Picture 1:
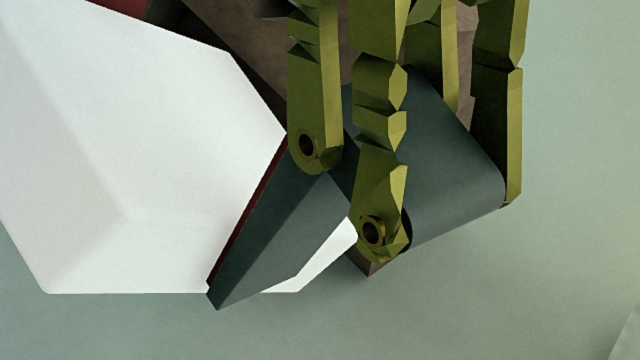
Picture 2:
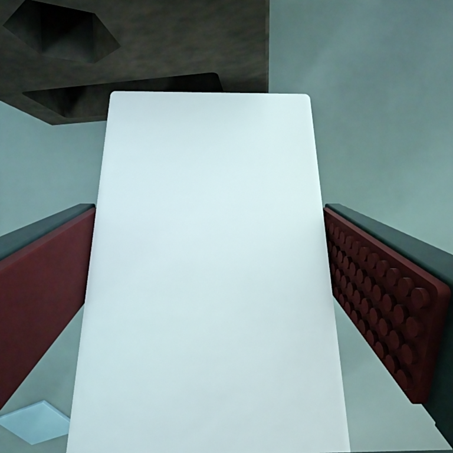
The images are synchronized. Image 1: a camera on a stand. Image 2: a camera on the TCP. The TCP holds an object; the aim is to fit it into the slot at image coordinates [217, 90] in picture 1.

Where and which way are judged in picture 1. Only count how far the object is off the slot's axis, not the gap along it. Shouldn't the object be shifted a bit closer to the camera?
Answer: No

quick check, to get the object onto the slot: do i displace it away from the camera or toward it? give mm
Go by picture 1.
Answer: away from the camera, 18 mm

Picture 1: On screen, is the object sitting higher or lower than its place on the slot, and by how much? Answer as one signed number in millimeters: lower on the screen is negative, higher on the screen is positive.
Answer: -23 mm

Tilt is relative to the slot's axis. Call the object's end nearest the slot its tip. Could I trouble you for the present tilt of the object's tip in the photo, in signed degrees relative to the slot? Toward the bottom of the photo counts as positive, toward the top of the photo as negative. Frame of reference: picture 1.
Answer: +12°

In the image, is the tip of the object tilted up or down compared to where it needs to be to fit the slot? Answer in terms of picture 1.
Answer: down

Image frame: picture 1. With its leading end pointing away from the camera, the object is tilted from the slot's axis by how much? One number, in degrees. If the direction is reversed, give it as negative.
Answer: 14

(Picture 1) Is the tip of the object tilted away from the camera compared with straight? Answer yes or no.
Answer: yes

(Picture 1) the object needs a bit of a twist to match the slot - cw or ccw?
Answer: ccw
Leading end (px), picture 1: (262, 169)
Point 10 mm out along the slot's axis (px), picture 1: (192, 93)
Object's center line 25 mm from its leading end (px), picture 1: (215, 160)
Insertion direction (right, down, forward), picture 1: [0.60, -0.14, 0.79]
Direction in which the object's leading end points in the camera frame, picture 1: [0.43, 0.08, 0.90]
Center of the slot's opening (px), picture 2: (130, 98)
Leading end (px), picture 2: (211, 114)
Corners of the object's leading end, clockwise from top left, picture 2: (109, 88), (310, 91), (293, 134), (128, 132)
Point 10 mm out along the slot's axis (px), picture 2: (131, 125)
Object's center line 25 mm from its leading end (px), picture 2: (211, 175)
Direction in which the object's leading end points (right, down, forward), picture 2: [-0.01, -0.95, 0.31]
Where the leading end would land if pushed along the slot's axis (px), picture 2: (210, 95)
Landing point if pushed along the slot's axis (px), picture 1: (278, 166)

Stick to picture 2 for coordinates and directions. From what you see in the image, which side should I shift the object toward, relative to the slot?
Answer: The left

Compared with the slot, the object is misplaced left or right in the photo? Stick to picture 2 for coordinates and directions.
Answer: Right
